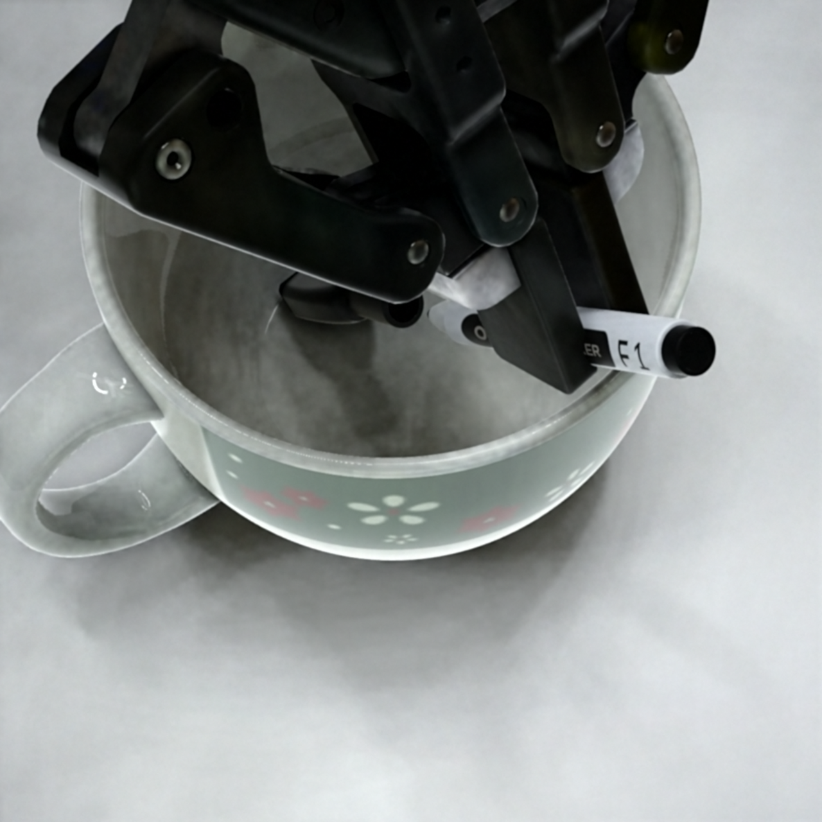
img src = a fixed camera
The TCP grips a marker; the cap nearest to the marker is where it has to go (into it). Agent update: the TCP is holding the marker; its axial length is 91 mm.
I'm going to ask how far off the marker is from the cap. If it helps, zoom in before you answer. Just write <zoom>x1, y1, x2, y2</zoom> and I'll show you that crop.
<zoom>310, 200, 500, 390</zoom>
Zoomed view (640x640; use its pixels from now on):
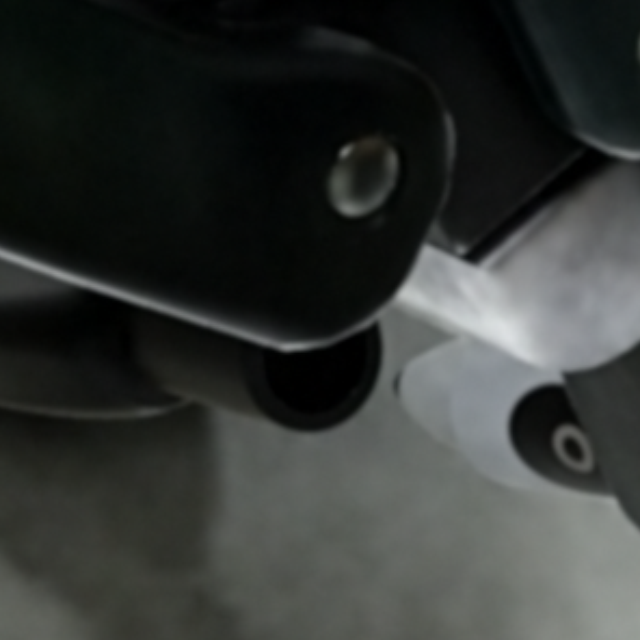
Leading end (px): (396, 383)
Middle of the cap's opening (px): (315, 355)
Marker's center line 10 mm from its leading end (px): (475, 394)
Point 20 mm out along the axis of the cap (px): (468, 400)
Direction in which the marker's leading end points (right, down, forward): [-0.47, -0.12, 0.88]
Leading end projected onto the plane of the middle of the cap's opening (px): (282, 350)
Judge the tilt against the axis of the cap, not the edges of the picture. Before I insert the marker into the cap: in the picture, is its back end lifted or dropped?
Lifted
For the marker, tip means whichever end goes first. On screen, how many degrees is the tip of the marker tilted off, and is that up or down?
4°, down
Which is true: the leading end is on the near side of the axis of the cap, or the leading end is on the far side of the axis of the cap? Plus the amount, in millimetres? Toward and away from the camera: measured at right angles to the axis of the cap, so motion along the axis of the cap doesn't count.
Near side, 2.4 mm
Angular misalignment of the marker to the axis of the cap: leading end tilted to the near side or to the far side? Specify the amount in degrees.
Far side, 1°
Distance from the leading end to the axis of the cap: 2.4 mm
